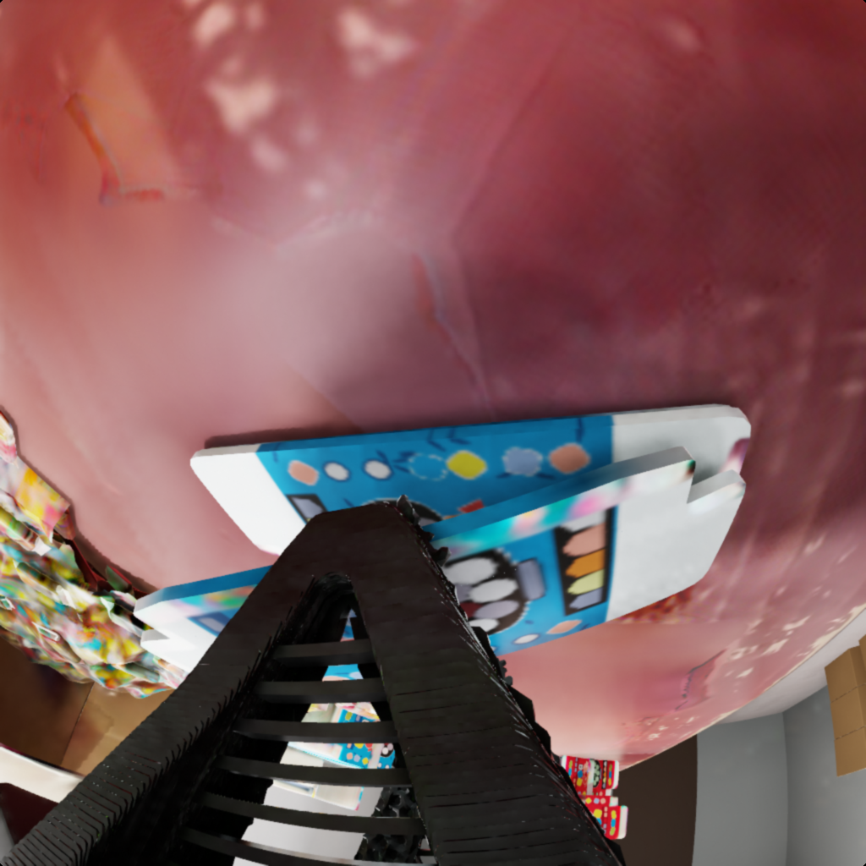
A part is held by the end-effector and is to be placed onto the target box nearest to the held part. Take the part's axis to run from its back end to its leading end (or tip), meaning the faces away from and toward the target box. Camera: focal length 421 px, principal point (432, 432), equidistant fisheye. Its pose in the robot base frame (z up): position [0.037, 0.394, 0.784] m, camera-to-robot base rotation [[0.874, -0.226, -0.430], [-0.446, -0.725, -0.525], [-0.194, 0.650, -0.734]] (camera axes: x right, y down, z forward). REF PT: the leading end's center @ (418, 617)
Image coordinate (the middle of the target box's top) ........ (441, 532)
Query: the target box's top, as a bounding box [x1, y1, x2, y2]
[194, 416, 751, 592]
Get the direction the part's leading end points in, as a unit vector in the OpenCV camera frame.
[-0.14, -0.65, 0.75]
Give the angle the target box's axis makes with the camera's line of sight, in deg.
55.5
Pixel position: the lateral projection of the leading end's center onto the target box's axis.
(420, 626)
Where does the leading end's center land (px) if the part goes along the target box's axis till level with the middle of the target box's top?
(441, 520)
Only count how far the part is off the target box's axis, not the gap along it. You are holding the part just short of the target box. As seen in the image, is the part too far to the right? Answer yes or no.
No
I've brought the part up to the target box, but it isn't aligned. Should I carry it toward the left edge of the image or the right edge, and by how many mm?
The right edge, 0.7 mm
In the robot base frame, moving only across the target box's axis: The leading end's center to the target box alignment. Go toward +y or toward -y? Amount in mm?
4.3 mm -y
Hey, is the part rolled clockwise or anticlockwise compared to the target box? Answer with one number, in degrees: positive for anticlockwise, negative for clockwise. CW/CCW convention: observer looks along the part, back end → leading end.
+1.1
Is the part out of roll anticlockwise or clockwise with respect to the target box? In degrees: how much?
1.1 degrees anticlockwise
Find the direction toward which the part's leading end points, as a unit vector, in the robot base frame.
[-0.30, 0.14, -0.94]
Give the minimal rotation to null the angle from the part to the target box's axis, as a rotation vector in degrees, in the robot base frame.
[-8, -17, 0]
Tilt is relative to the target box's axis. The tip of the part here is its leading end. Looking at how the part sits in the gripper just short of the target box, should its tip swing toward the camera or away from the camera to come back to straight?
Its tip should swing 2.9° toward the camera.
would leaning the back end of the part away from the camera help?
yes
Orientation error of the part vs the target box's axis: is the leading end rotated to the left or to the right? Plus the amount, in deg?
19.0 degrees left
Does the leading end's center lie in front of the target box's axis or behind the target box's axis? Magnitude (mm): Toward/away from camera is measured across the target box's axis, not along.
4.6 mm in front
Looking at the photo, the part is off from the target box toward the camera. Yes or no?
Yes
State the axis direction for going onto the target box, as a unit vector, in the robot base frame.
[0.00, 0.00, -1.00]
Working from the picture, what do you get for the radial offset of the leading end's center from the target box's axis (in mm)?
4.7
